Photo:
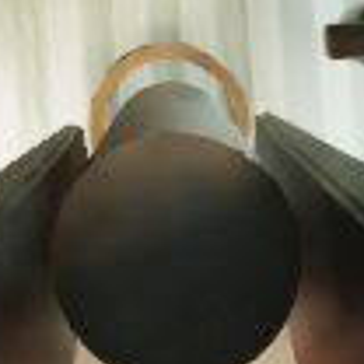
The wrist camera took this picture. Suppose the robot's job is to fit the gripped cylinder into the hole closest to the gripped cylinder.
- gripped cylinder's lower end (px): [171, 143]
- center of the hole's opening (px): [169, 125]
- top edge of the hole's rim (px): [169, 59]
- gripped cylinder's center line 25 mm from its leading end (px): [172, 161]
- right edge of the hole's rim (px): [235, 125]
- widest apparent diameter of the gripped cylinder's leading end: 124 px
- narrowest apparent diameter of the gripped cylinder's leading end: 122 px
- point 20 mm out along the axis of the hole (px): [172, 141]
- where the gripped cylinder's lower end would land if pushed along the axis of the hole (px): [170, 135]
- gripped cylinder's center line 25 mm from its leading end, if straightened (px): [175, 167]
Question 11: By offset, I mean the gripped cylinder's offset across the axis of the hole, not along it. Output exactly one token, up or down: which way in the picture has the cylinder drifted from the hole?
down
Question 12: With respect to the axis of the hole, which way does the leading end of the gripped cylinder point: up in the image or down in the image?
down
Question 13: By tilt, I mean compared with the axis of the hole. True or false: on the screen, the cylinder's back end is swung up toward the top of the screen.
True
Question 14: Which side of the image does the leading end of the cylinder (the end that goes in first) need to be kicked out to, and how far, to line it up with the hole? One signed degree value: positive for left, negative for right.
1.8°
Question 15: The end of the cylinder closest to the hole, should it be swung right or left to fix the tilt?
It should be swung left.
